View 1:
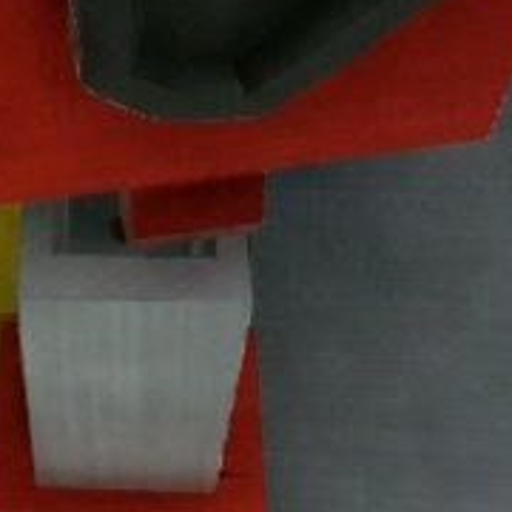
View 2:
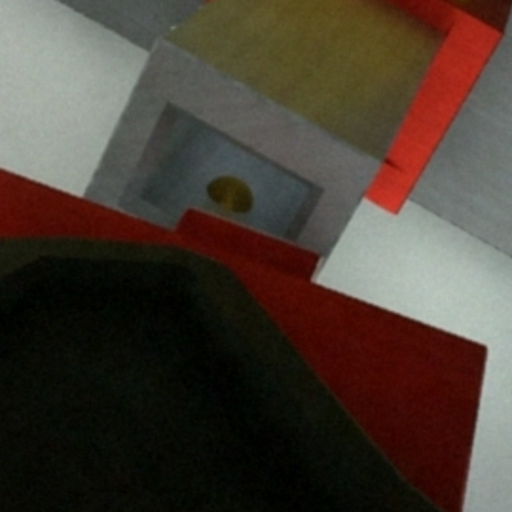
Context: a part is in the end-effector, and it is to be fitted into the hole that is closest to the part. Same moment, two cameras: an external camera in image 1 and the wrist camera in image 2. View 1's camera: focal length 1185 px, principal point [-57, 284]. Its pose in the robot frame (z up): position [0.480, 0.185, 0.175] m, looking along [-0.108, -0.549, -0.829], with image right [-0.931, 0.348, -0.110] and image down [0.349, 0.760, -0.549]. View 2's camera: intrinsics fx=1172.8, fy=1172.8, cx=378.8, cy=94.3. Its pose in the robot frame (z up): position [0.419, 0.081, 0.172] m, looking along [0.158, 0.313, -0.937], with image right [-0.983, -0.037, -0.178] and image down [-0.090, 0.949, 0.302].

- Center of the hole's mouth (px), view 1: [133, 209]
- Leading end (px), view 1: [186, 225]
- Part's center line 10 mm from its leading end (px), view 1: [194, 157]
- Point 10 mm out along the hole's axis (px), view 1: [135, 142]
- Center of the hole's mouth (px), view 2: [218, 197]
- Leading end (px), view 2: [255, 249]
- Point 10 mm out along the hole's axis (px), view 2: [180, 246]
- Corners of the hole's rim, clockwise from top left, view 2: [171, 109], [316, 191], [264, 283], [124, 203]
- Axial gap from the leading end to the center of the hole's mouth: 0.6 mm
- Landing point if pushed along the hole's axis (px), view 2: [257, 246]
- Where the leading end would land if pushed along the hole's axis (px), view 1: [186, 228]
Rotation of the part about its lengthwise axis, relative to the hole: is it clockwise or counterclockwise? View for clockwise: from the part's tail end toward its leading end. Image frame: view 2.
Counterclockwise
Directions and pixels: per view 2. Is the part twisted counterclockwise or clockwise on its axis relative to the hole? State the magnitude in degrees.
11° counterclockwise
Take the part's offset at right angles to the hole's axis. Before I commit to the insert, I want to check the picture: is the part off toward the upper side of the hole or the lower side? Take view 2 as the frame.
It's off toward the lower side in the picture.
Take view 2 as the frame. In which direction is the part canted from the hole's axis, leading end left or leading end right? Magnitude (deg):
1° left
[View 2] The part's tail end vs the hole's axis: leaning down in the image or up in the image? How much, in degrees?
0°
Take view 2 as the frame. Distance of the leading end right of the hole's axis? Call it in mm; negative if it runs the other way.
3.4
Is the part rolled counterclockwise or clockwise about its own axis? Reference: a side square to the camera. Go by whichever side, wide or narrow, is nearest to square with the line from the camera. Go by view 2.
Counterclockwise
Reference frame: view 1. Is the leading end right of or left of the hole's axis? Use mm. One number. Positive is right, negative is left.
5.2
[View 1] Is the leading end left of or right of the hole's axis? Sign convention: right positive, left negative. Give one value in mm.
5.2
